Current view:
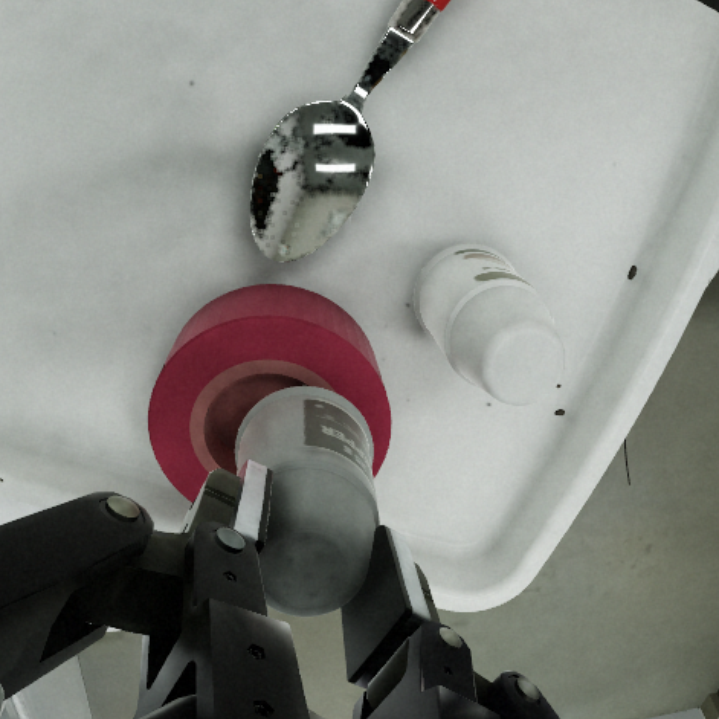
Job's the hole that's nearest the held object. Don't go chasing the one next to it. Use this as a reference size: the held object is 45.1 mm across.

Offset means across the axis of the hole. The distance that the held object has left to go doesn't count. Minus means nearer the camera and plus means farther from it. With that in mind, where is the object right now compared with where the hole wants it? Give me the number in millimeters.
-2.9 mm
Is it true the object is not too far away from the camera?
Yes
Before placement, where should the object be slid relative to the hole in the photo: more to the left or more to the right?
It should be slid more to the left.
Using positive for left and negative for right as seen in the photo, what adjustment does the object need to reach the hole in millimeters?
+12.2 mm
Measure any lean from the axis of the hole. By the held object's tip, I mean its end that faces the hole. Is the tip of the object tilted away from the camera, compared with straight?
Yes
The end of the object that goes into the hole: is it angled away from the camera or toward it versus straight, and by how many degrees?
Away from the camera, 10°
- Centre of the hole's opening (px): (268, 433)
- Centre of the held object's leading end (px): (304, 451)
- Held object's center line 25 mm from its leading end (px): (304, 483)
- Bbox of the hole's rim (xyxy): [203, 373, 334, 486]
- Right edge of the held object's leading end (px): (372, 453)
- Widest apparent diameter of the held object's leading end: 137 px
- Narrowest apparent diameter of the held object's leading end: 127 px
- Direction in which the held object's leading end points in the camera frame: [0.04, -0.38, 0.93]
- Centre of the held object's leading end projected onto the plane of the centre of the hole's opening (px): (303, 426)
